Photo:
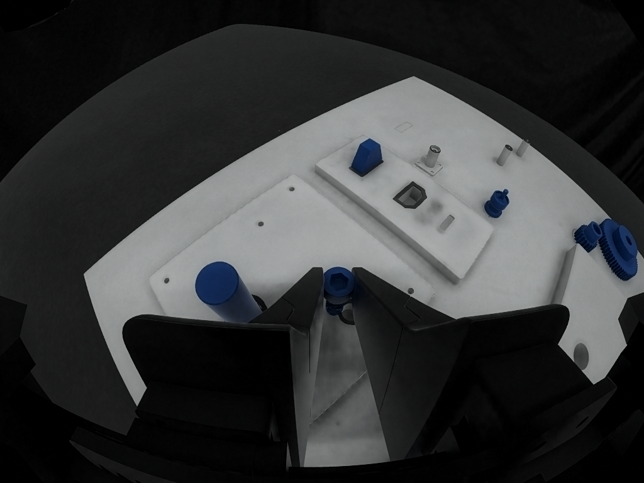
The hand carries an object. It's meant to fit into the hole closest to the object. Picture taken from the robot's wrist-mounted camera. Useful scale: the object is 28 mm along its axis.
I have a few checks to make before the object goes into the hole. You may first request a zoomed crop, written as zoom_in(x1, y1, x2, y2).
zoom_in(280, 260, 380, 360)
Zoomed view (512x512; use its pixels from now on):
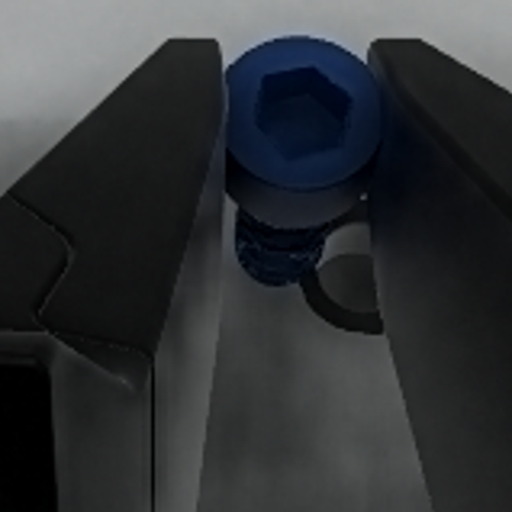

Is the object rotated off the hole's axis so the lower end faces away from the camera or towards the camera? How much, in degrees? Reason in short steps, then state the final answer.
If it were straight, the object would be seen about 18° from end-on
It's seen about 21° from end-on
Its rear end leans 21 - 18 = 3° away from the camera, so its lower end points towards the camera
Answer: Towards, 3 degrees
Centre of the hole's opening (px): (364, 266)
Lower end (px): (278, 244)
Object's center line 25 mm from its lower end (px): (298, 128)
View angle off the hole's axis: 18 degrees
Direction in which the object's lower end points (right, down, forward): [-0.02, 0.56, 0.83]
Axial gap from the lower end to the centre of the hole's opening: 0.4 mm
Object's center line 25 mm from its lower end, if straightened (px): (296, 142)
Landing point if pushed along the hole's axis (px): (278, 245)
